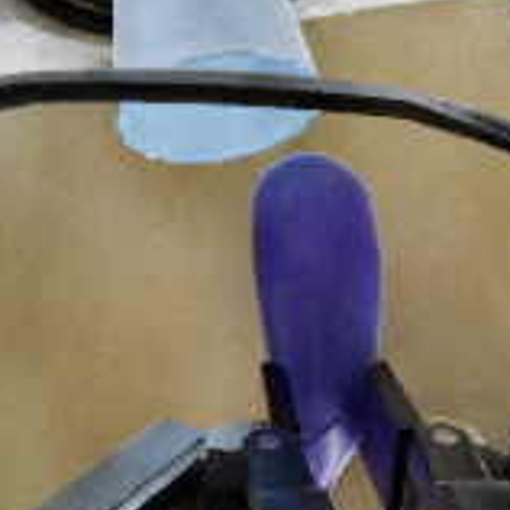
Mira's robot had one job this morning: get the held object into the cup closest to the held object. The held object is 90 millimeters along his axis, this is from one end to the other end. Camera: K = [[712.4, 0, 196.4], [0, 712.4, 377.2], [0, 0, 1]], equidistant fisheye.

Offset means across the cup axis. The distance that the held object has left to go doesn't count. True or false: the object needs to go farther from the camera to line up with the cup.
False
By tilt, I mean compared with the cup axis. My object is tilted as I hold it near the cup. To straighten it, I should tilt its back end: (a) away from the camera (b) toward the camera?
b
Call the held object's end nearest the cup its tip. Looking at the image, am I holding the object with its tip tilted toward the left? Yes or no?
No
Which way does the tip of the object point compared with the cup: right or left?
Right
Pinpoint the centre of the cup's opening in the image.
x=220, y=114
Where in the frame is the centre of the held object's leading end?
x=304, y=154
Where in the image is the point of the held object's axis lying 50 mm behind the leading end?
x=322, y=354
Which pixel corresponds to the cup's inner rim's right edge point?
x=320, y=94
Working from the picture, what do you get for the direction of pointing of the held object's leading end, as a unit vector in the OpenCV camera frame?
[-0.07, -1.00, -0.02]
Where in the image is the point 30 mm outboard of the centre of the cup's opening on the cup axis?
x=242, y=232
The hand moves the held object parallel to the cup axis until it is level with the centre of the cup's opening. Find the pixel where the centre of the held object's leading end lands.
x=300, y=136
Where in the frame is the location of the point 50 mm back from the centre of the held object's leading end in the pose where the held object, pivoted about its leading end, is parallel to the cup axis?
x=344, y=347
